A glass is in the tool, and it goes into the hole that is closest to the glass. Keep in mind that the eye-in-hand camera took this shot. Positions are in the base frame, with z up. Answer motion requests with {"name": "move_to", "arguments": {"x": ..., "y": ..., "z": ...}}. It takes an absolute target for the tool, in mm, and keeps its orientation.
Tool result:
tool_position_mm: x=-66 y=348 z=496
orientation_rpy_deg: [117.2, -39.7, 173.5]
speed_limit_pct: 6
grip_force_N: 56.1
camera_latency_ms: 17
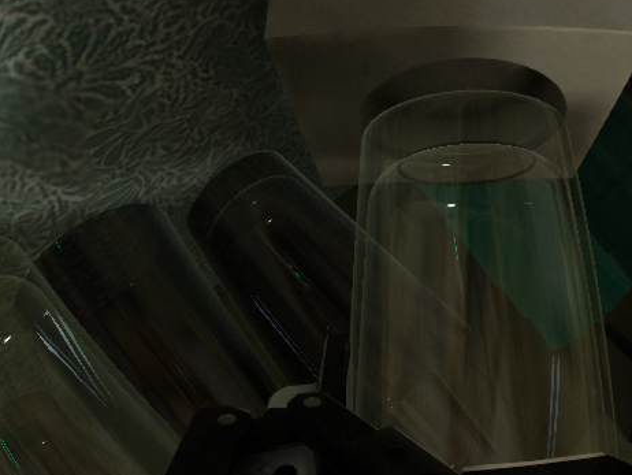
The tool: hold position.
{"name": "move_to", "arguments": {"x": -66, "y": 348, "z": 496}}
